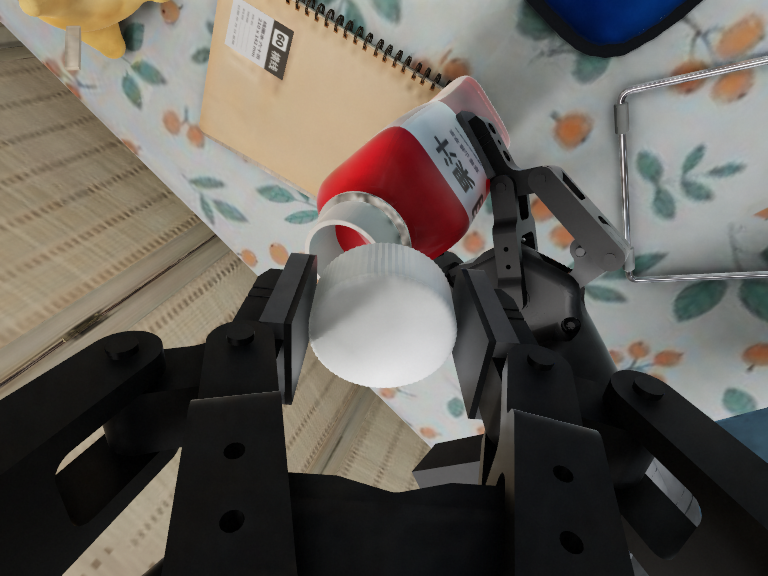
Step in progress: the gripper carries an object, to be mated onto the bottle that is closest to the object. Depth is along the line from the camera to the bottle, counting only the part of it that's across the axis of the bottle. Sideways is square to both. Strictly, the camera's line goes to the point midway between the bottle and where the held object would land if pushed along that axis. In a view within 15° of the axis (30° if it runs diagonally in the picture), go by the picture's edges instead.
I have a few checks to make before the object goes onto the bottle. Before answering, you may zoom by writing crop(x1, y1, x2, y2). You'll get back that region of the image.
crop(260, 60, 620, 420)
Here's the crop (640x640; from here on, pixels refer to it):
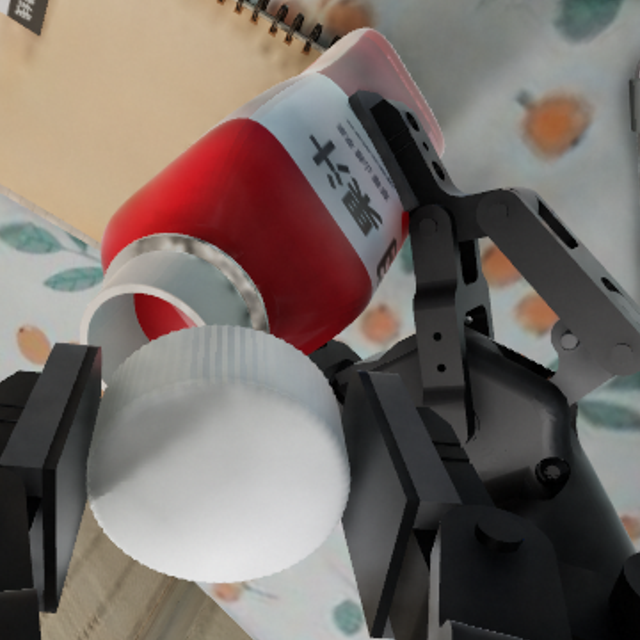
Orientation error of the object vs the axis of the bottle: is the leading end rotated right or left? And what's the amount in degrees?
16.9° left
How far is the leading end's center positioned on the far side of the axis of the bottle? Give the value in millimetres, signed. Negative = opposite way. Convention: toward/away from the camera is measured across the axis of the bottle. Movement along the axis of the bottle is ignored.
-18
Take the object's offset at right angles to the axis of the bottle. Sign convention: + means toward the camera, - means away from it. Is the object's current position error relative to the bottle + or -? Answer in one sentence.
The error is +.
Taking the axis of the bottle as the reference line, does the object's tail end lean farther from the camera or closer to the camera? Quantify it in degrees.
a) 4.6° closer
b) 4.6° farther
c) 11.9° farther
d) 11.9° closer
d
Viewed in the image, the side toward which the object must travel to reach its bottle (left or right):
Left
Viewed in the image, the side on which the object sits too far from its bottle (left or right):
Right
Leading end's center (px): (218, 430)
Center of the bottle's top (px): (148, 358)
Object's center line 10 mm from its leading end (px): (218, 467)
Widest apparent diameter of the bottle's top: 162 px
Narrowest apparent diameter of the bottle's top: 121 px
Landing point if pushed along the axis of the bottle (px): (264, 359)
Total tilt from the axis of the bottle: 20.6°
